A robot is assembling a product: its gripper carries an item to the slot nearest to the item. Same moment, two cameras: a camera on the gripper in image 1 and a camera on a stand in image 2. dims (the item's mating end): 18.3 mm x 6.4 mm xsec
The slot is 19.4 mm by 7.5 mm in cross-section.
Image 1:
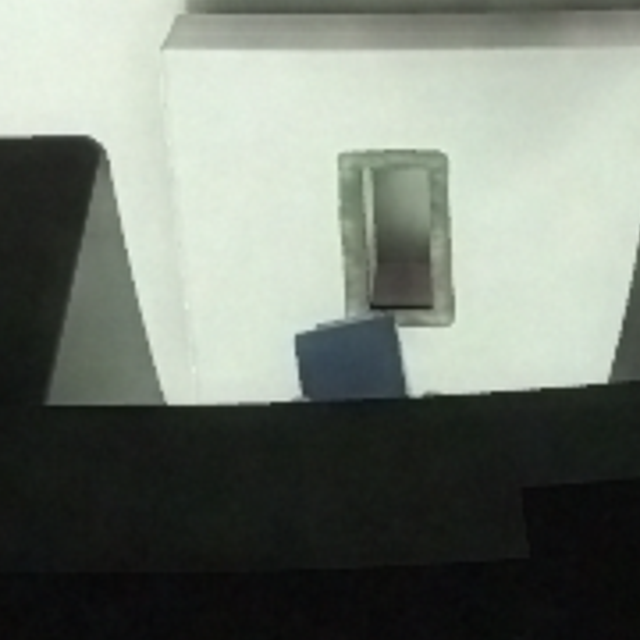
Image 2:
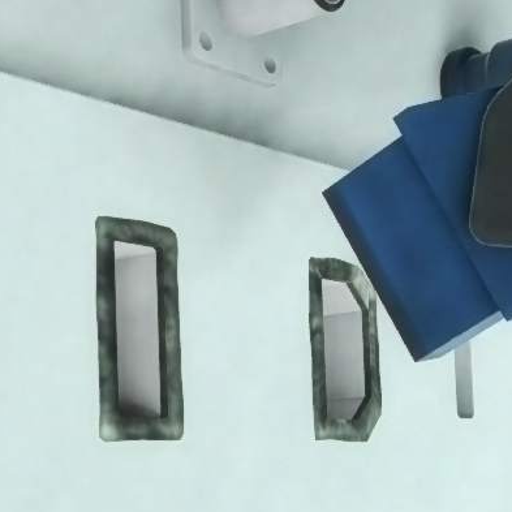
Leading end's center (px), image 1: (367, 405)
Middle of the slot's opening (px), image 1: (397, 241)
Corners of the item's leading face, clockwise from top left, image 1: (314, 324), (380, 310), (420, 485), (355, 498)
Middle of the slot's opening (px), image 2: (141, 329)
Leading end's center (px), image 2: (381, 276)
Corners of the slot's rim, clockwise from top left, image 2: (113, 237), (163, 245), (168, 419), (118, 417)
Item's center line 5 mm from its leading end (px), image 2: (423, 248)
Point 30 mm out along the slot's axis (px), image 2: (363, 296)
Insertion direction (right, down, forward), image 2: [-0.81, 0.08, 0.58]
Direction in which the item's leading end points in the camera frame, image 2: [-0.78, 0.48, 0.41]
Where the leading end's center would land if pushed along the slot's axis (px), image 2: (137, 315)
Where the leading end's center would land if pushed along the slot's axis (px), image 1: (393, 229)
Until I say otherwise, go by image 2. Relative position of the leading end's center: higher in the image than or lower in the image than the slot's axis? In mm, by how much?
Higher, 1.6 mm
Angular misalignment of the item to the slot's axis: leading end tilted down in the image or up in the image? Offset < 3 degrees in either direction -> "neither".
Down
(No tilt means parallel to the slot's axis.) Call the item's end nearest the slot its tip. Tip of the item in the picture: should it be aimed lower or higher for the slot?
higher
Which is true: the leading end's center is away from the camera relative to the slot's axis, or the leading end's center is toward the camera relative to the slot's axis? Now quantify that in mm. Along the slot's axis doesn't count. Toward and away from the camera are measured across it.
Toward, 0.2 mm
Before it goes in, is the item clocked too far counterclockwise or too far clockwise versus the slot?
counterclockwise
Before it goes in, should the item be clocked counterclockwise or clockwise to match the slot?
clockwise
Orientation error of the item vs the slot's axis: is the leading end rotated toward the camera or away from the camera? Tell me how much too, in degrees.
Toward, 11 degrees
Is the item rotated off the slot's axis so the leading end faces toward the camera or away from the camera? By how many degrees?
Toward, 11 degrees
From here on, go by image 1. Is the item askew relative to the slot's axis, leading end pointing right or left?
Left
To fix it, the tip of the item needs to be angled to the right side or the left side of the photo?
It needs to be angled to the right side.
